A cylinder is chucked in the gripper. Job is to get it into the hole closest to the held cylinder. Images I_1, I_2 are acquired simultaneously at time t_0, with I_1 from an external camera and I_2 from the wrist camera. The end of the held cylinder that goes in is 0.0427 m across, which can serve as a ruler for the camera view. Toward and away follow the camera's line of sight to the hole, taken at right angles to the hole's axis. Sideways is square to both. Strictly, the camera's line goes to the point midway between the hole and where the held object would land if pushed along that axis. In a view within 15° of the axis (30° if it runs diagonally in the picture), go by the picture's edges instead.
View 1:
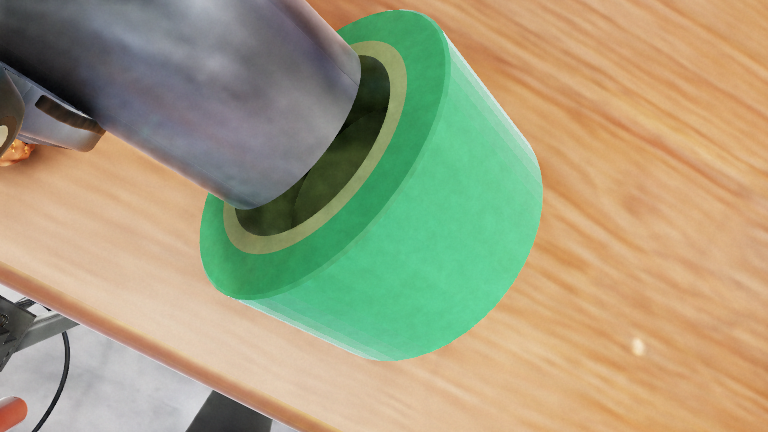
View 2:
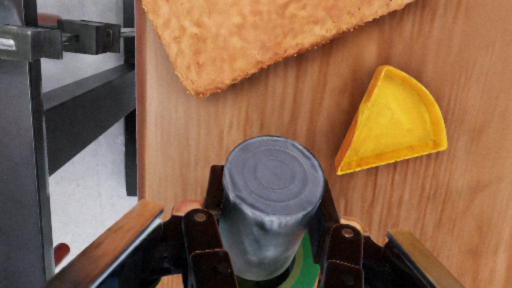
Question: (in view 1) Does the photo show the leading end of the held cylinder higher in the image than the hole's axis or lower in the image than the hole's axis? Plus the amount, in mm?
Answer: Higher, 0.3 mm

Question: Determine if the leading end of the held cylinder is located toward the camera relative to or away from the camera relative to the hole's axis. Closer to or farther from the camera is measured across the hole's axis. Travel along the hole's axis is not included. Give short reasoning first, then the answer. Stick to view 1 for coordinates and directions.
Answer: View 1: leading end at [287, 124], hole at [305, 140]
View 2: leading end at [255, 241], hole at [252, 249]
Let g be the gap along the axis, d the offset away from view 1's camera, and s the offset downward in view 1
s ≈ -0.3 mm
In view 1 it looks 5.1 mm out along the axis: 0.89 g + 0.46 d = 5.1
In view 2 it looks 4.3 mm out along the axis: 0.43 g + 0.9 d - 0.03 s = 4.3
Solving: g = 4.3 mm, d = 2.7 mm
Answer: Away

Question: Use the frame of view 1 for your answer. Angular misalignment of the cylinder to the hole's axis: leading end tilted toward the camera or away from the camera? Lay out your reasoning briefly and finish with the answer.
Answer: Leading end at [287, 124]
30 mm back along its center line: [164, 27]
If it were straight, that would be at [165, 27]
The difference has a component of 0.9 px away from the camera
At about 1.03 px/mm, that's 0.9 / 1.03 = 0.9 mm
Its rear end leans asin(0.9 / 30) = 2° that way, so its leading end points toward the camera
Answer: Toward
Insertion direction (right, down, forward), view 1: [0.61, 0.47, 0.63]
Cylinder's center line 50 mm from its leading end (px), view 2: [270, 188]
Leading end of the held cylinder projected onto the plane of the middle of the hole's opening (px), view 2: [254, 244]
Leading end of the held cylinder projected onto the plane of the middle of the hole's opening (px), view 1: [302, 136]
